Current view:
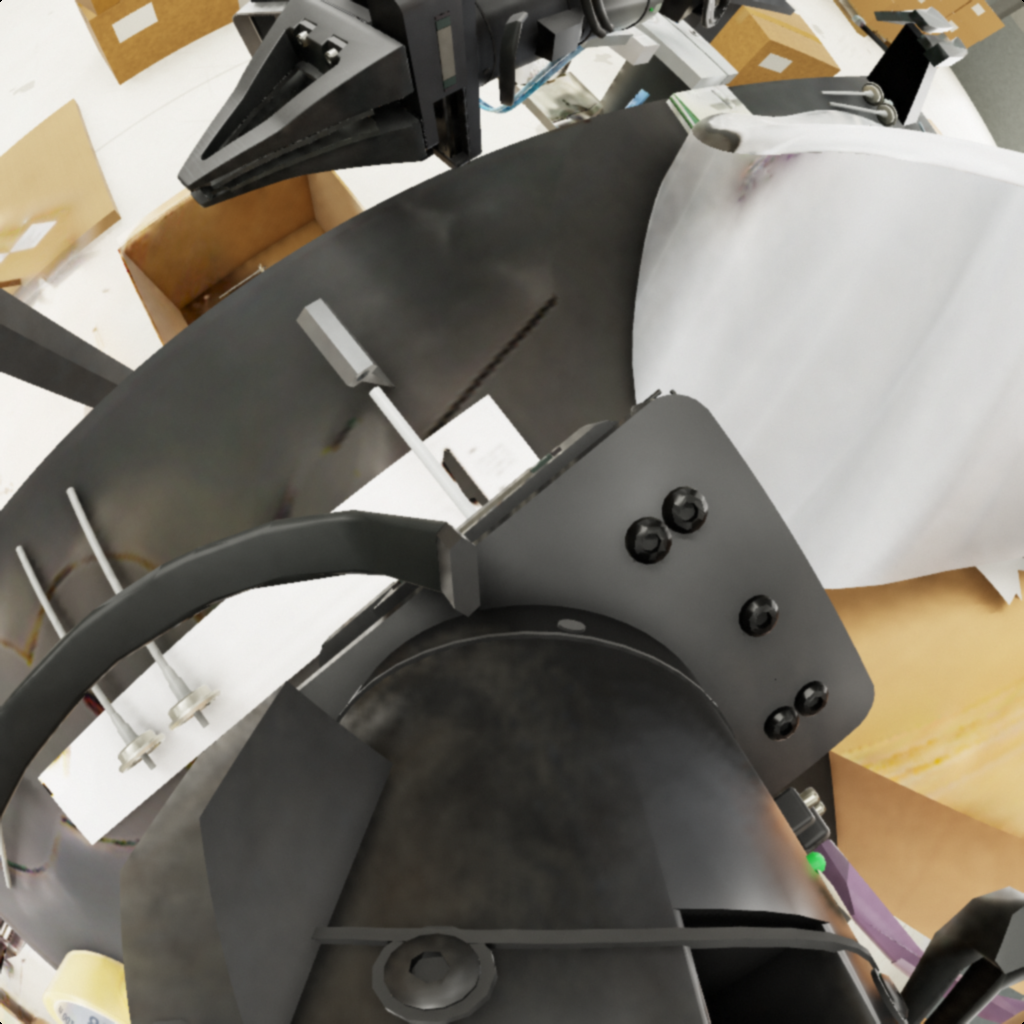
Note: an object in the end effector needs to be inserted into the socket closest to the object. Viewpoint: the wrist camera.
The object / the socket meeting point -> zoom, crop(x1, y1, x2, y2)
crop(330, 350, 440, 460)
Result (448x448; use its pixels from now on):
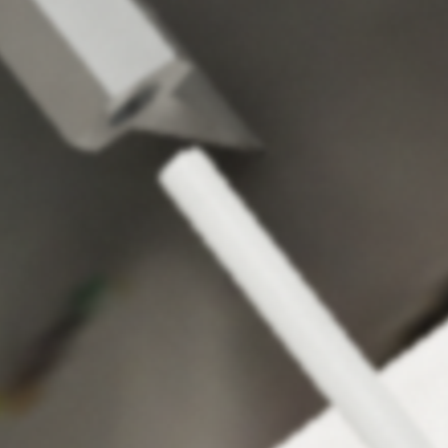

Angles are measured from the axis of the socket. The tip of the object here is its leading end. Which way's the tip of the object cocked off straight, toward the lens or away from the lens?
Away

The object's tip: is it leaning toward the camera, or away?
away

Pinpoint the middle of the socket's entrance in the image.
[134, 105]

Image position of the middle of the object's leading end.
[181, 166]

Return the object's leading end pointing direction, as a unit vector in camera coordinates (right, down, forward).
[-0.63, -0.77, 0.09]

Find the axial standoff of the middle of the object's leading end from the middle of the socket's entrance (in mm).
7.1 mm

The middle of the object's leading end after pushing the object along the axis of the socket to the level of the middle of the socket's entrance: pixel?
[132, 105]

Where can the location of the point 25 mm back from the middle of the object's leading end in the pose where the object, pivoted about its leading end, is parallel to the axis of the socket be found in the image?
[358, 385]
